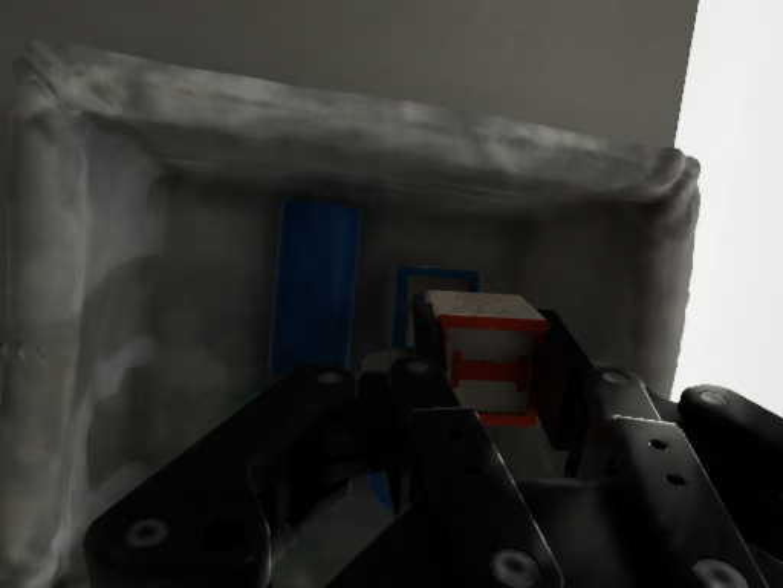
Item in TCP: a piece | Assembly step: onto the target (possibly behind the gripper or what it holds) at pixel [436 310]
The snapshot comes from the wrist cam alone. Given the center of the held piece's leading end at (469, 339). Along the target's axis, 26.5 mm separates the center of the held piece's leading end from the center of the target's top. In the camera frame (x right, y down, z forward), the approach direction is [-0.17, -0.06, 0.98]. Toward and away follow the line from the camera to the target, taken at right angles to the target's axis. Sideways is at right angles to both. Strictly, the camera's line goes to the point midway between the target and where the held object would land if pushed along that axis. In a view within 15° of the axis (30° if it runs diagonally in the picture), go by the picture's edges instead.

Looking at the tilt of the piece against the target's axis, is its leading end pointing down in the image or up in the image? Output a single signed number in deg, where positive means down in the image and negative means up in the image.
-12

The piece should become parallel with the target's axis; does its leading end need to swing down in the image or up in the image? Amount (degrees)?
down, 12°

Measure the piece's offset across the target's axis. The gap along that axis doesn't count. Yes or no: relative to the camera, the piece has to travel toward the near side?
Yes

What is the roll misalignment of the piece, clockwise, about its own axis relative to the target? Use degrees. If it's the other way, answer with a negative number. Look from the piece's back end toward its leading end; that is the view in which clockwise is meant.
-2

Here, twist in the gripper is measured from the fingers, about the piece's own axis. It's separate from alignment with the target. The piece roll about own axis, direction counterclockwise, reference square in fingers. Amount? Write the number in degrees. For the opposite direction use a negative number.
0

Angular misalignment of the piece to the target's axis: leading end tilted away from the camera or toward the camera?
away

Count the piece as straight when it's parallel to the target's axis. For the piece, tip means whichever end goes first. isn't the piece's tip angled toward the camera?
no

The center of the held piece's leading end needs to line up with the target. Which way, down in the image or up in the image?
up

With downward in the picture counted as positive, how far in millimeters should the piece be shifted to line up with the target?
-5 mm

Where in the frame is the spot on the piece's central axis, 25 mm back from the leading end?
(483, 367)

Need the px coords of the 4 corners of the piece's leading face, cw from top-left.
(425, 289), (521, 295), (511, 386), (418, 382)

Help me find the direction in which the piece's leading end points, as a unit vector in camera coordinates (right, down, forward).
[-0.03, -0.22, 0.97]

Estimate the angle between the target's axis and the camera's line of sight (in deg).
15°

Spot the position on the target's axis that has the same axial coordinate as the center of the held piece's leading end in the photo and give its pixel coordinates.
(456, 317)

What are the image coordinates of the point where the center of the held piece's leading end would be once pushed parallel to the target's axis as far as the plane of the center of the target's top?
(447, 329)
